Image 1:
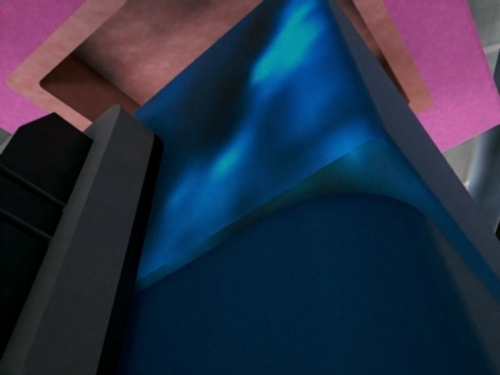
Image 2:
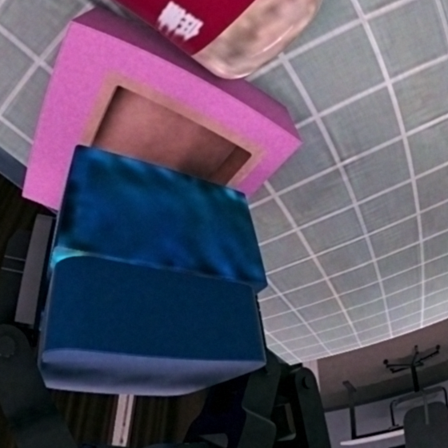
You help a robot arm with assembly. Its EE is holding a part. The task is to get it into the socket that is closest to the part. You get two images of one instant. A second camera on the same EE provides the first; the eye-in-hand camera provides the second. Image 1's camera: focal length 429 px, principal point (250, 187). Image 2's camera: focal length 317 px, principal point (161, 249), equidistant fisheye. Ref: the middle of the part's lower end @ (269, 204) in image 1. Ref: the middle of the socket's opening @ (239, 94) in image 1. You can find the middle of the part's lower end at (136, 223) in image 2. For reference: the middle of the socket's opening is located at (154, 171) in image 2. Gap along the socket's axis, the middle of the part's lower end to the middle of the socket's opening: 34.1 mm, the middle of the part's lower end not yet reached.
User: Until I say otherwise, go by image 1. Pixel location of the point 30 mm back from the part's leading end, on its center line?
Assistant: (280, 348)

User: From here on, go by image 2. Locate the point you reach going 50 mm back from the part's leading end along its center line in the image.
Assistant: (137, 347)

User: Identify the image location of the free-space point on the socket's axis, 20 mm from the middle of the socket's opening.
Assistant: (148, 200)

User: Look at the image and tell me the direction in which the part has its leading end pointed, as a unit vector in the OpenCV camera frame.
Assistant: [-0.04, -0.83, 0.56]

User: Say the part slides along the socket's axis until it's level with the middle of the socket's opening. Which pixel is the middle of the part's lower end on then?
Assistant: (148, 171)

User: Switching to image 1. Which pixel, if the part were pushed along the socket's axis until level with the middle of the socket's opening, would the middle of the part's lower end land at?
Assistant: (250, 97)

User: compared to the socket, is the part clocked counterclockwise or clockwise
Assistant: counterclockwise

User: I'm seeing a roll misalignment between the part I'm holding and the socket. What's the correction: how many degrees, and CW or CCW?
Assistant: 3° CW

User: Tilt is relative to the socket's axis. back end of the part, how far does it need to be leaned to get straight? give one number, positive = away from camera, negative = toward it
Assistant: +8°

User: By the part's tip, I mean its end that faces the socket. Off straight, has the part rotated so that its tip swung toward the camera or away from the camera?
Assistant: Away from the camera

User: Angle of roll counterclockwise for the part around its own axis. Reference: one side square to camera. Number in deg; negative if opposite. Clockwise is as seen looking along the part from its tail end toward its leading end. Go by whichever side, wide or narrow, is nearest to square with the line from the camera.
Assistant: 35

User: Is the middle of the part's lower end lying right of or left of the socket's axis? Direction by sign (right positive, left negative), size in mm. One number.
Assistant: 2.5

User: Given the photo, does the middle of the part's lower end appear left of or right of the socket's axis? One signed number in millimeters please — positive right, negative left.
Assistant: 2.5

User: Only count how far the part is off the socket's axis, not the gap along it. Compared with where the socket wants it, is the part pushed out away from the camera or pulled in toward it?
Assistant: Pushed out

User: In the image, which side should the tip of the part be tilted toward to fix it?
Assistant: Left

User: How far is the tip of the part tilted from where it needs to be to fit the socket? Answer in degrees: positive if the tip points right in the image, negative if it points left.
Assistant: +4°

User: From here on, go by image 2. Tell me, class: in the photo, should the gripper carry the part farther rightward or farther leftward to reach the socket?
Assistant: It should carry it farther rightward.

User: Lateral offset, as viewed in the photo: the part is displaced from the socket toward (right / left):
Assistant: Left
